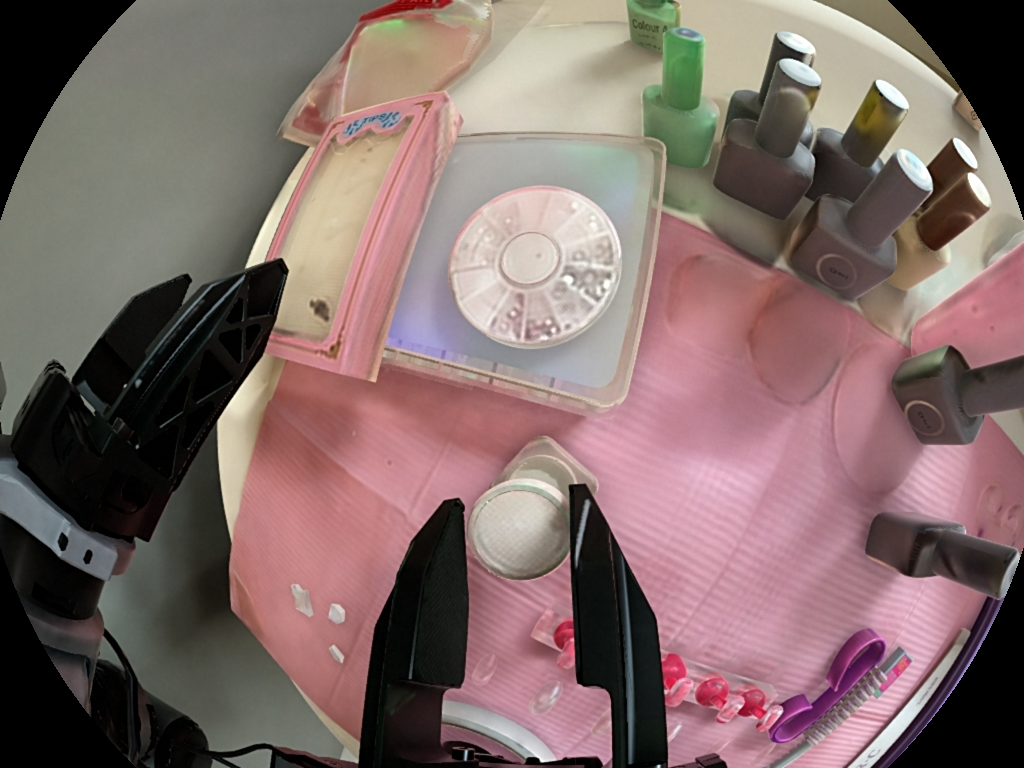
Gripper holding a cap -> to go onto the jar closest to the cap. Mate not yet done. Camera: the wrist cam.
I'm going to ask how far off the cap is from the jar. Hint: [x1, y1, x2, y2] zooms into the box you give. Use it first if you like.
[420, 410, 620, 610]
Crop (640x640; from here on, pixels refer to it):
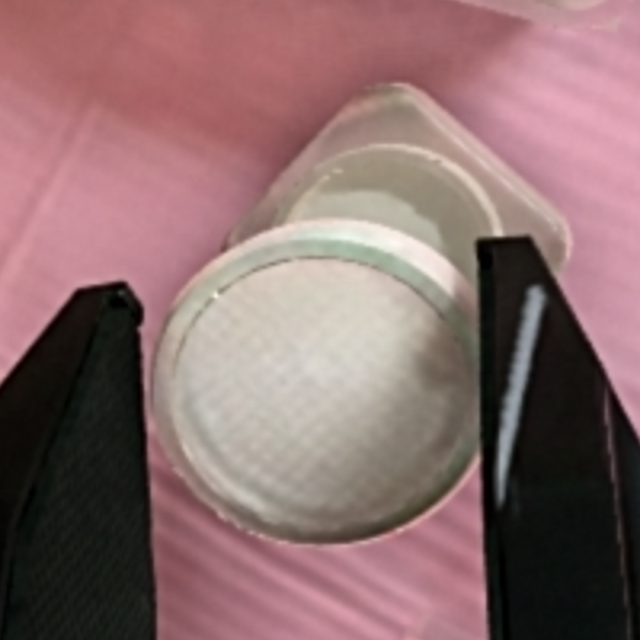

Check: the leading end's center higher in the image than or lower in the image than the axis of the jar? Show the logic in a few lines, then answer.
Leading end at [330, 377], jar at [377, 262]
Gap along the axis ≈ 19.0 mm
Pushed straight on, it lands at [374, 335]
Its miss has a component of 72.8 px down in the image
Scale that way ≈ 9.1 px/mm
Offset = 72.8 / 9.1 = 8.0 mm
Final answer: Lower

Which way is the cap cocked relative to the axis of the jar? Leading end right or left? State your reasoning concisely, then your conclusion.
Leading end at [330, 377]
10 mm back along its center line: [310, 410]
If it were straight, that would be at [300, 405]
The difference has a component of 10.4 px right
At about 11.59 px/mm, that's 10.4 / 11.59 = 0.9 mm
Its rear end leans asin(0.9 / 10) = 5° that way, so its leading end points left
Final answer: Left

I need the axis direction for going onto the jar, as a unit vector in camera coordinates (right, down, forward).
[0.28, 0.13, 0.95]

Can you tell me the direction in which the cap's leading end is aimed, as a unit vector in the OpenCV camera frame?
[0.19, 0.09, 0.98]

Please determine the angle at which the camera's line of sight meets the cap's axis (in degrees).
19°
